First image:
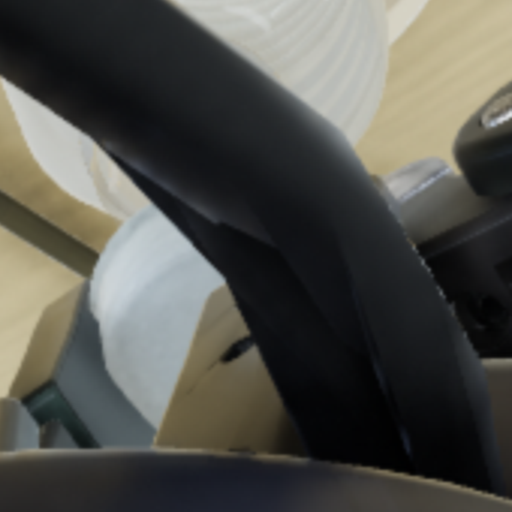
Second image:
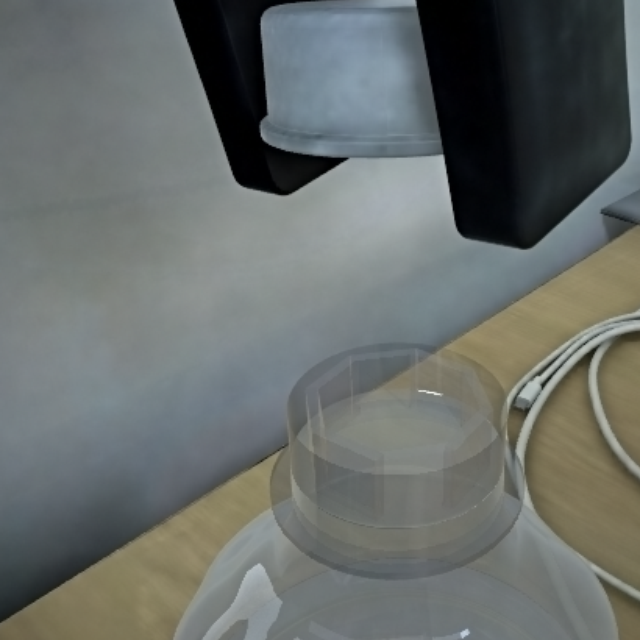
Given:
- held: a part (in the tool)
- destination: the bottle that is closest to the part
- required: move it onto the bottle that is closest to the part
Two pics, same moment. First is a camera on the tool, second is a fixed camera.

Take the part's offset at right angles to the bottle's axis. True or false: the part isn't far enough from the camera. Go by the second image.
False
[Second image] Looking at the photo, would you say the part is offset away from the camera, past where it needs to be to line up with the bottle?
Yes
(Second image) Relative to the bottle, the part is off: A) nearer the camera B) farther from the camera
B
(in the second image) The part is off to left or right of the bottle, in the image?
Right
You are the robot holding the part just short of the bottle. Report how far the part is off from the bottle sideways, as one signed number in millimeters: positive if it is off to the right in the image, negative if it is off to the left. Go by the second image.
+0.8 mm
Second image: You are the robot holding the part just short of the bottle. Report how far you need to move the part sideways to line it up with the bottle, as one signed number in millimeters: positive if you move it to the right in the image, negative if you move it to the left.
-0.8 mm
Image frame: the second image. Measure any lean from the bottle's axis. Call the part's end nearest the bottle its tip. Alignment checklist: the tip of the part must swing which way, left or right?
left
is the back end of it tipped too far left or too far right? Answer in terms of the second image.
left
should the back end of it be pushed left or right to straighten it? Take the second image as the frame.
right
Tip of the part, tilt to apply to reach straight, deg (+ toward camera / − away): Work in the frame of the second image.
-6°
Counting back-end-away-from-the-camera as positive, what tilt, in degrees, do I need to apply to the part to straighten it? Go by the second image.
-6 degrees
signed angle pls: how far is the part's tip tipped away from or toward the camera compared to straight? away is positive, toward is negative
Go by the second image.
-6°
